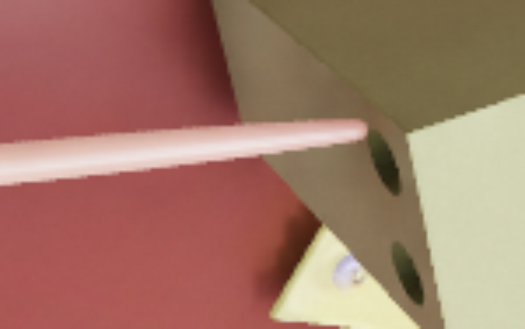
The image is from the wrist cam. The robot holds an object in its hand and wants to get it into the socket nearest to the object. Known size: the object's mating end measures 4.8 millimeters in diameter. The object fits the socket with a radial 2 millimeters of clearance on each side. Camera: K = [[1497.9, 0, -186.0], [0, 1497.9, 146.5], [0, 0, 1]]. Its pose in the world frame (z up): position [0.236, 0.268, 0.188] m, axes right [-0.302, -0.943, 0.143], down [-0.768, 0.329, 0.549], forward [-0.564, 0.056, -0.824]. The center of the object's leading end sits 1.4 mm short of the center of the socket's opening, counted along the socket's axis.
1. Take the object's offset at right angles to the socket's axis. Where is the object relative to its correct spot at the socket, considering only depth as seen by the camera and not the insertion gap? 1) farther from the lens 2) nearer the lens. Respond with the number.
2

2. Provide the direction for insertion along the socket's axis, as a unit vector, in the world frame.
[0.00, -1.00, 0.00]

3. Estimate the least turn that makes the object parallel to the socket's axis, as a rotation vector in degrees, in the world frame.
[9, 0, 10]

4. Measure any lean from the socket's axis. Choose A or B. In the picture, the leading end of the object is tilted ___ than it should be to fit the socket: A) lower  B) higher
A

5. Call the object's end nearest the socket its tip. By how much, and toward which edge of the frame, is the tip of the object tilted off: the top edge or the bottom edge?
14° toward the bottom edge

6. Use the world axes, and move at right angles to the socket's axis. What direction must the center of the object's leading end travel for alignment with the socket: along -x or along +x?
-x

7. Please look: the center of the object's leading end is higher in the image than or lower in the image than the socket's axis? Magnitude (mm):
Higher, 4.5 mm

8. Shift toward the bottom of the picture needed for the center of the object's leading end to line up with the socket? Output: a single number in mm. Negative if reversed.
+4.5

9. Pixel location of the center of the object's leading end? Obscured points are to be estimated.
(364, 128)

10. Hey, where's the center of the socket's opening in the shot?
(384, 161)

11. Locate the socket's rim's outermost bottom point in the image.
(397, 196)

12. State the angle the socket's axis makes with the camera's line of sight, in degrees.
74°

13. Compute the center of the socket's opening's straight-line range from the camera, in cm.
19.5 cm

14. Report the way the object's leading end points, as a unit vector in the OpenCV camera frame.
[0.99, -0.10, -0.09]

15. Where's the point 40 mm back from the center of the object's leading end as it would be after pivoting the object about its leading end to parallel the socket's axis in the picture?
(48, 237)

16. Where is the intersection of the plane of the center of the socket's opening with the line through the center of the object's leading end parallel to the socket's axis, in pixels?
(375, 124)

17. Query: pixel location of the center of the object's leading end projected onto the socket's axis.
(372, 165)

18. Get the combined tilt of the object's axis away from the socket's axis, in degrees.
14°
